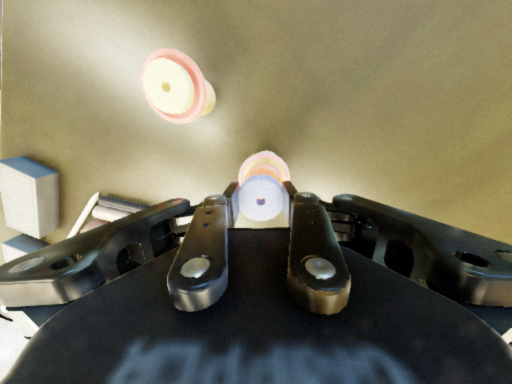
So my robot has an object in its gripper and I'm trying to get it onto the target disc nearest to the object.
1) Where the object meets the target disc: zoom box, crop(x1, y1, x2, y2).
crop(210, 160, 310, 260)
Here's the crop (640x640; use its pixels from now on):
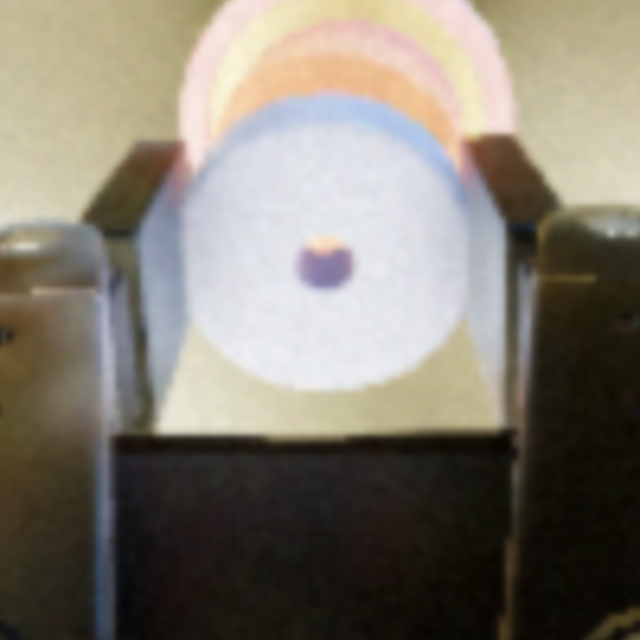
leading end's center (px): (325, 226)
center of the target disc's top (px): (335, 178)
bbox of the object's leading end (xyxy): [183, 89, 469, 348]
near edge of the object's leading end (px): (343, 89)
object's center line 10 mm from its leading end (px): (325, 261)
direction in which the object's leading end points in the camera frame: [0.02, -0.40, 0.91]
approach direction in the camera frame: [0.09, -0.42, 0.90]
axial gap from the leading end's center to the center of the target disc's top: 16 mm
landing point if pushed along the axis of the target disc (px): (332, 178)
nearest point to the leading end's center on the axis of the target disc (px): (329, 226)

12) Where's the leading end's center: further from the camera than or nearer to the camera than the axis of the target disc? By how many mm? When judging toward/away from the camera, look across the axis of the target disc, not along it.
0 mm

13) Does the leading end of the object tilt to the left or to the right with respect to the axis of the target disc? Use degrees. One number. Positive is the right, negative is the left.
-3
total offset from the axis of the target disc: 1 mm
